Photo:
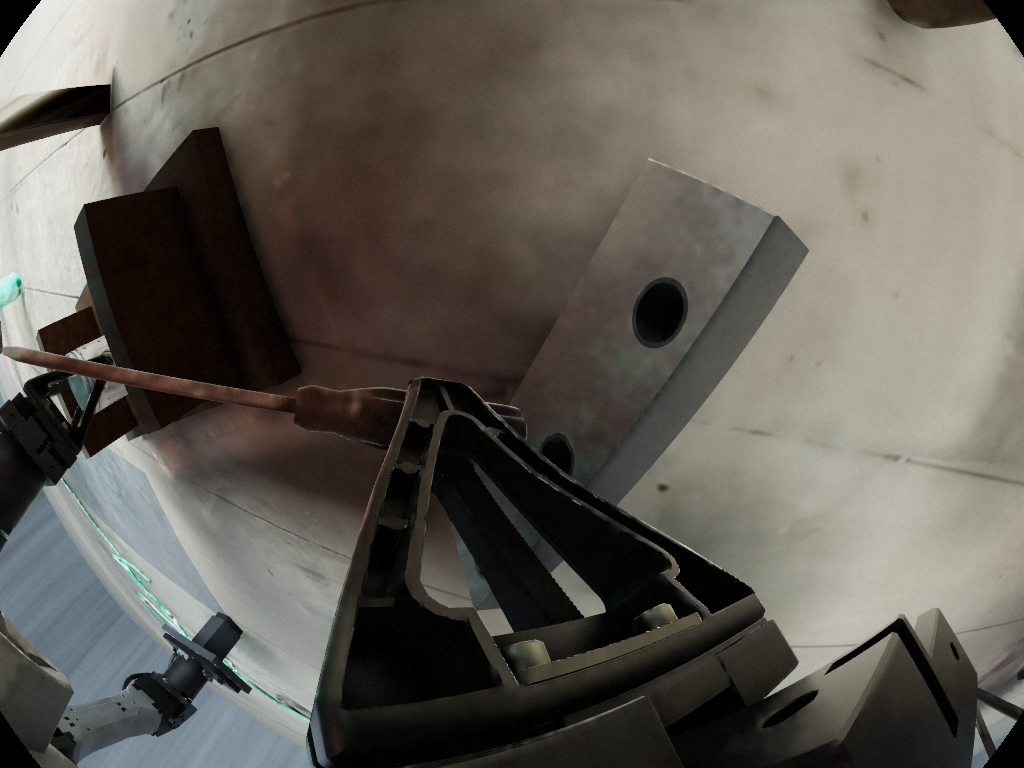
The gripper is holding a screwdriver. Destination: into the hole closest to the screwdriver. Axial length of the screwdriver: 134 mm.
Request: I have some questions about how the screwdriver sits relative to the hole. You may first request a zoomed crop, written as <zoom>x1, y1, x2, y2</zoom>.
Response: <zoom>250, 280, 600, 630</zoom>
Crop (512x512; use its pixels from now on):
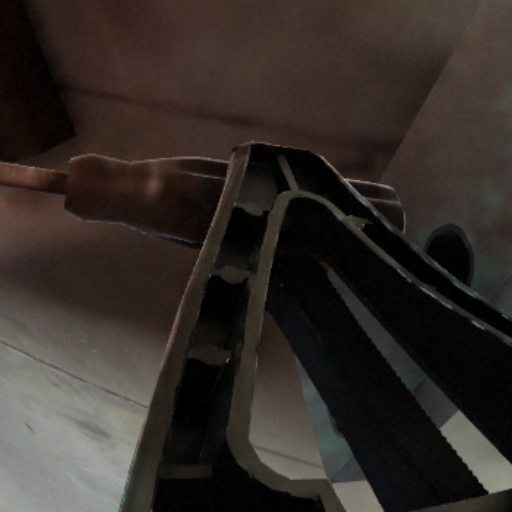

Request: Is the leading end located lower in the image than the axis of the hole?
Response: no

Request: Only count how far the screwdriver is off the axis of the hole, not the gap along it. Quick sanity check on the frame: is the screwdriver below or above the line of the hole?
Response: Above

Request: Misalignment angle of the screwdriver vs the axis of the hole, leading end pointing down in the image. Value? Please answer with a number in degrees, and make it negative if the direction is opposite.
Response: -0.8

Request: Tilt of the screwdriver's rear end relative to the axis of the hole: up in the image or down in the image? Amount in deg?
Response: 0.8 degrees down

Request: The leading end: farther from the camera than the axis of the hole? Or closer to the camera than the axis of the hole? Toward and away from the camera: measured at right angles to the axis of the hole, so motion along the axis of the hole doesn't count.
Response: closer

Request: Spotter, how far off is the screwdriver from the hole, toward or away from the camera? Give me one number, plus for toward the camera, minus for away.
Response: +2.2 mm
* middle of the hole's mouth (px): [445, 268]
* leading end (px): [391, 226]
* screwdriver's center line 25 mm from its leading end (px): [256, 210]
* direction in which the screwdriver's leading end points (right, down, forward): [0.86, 0.15, 0.48]
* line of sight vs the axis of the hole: 53.4 degrees
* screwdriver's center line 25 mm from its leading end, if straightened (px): [257, 208]
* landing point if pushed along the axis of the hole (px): [455, 234]
